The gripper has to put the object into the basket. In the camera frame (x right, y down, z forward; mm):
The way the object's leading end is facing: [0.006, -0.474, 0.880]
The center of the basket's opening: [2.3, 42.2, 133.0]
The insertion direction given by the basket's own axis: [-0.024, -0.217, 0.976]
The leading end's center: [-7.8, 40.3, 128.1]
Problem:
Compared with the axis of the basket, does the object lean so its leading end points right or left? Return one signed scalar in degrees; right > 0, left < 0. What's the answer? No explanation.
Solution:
2
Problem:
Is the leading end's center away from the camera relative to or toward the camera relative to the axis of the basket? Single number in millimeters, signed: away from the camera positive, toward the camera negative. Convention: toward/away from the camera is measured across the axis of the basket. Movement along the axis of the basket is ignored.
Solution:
-3.0
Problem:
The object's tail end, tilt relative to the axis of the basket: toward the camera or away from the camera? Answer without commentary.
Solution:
Away
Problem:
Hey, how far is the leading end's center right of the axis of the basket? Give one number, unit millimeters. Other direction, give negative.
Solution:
-10.2
